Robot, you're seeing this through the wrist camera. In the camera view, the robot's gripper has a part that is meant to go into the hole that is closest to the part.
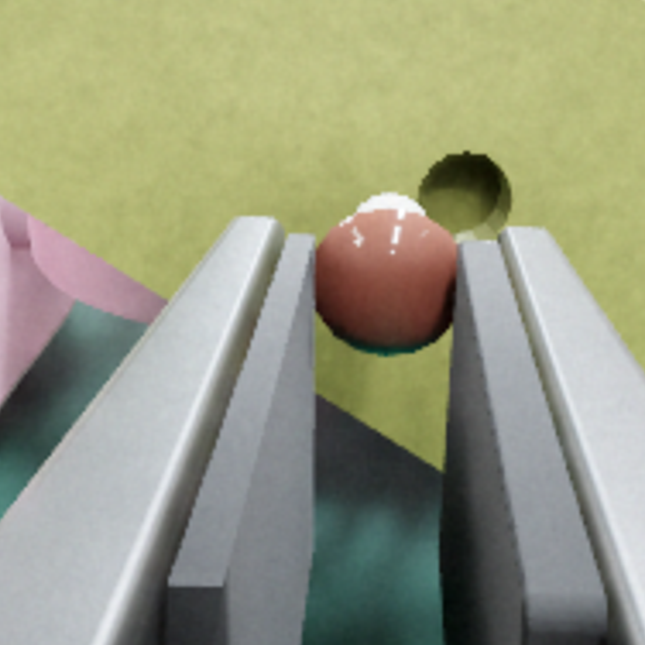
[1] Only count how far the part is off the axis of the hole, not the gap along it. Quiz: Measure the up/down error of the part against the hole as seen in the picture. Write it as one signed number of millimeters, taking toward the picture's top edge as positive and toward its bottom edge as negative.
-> +2.1 mm

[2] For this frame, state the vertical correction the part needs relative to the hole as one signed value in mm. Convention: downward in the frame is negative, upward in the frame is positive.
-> -2.1 mm

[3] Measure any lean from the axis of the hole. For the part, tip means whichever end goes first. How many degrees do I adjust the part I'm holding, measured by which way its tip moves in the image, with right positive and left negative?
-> -5°

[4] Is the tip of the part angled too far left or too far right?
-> Too far right

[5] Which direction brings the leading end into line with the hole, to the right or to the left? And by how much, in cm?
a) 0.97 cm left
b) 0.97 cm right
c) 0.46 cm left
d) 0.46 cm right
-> b

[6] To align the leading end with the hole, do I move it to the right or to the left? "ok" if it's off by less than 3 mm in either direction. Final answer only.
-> Right

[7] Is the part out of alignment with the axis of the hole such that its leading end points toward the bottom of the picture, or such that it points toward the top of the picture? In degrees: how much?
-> 13° up

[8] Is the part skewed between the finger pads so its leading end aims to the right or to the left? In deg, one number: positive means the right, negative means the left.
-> 0

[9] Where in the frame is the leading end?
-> [390, 231]

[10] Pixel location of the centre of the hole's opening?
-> [464, 201]

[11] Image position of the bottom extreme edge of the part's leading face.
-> [390, 267]

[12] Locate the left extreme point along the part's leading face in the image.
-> [349, 230]

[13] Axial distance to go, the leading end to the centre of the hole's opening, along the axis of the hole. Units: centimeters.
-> Unclear from nearly end-on: probably 1.30 to 2.70 cm. A side view would help.

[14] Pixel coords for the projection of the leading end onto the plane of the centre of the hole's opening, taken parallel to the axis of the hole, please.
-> [372, 182]

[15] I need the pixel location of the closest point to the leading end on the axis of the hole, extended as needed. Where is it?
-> [502, 253]

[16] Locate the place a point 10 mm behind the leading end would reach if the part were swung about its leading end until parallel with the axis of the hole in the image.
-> [400, 259]
